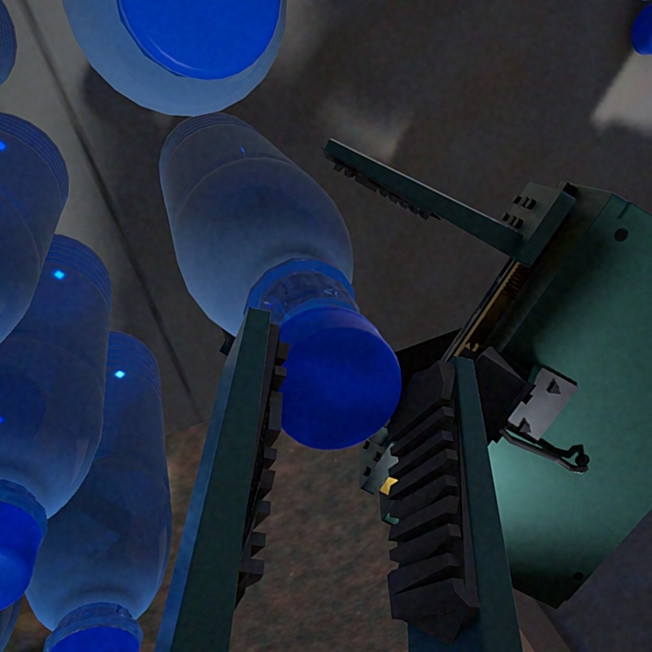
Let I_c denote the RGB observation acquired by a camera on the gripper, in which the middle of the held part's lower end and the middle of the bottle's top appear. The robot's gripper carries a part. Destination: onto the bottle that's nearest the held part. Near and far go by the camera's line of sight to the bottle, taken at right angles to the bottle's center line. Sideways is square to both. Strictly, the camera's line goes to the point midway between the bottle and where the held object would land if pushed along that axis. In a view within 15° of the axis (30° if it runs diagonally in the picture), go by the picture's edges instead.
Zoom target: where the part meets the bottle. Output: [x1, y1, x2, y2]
[180, 250, 440, 510]
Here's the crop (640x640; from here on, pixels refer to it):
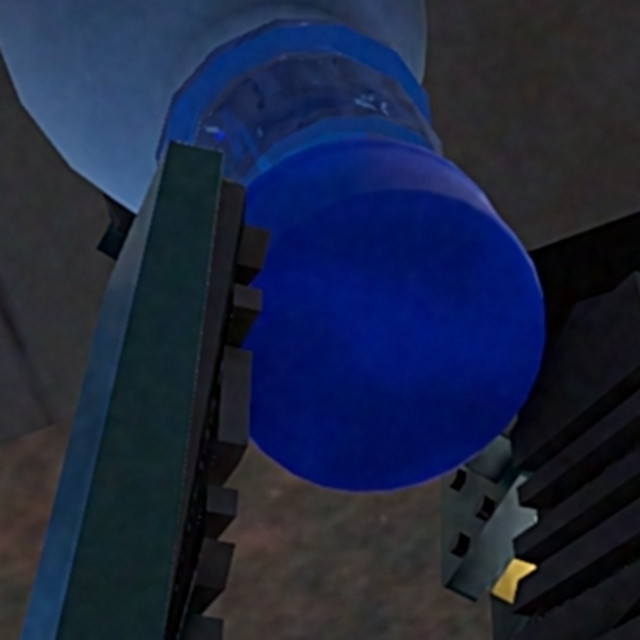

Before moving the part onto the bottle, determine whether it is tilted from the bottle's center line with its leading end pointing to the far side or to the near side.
Far side

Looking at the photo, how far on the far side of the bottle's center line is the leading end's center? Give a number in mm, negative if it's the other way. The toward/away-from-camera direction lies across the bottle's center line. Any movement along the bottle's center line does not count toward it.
-2

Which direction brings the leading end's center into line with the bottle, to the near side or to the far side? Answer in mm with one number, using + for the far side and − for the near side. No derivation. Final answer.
+2

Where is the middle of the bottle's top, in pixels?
(341, 223)

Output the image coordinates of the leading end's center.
(354, 286)

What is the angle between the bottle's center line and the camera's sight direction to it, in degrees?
34

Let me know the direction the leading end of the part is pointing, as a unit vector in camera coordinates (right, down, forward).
[-0.24, -0.35, 0.91]

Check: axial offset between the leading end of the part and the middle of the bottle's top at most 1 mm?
No

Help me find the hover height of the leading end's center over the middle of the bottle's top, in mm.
13

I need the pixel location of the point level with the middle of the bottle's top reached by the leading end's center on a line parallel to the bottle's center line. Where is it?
(315, 218)

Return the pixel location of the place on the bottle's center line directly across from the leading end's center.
(382, 291)
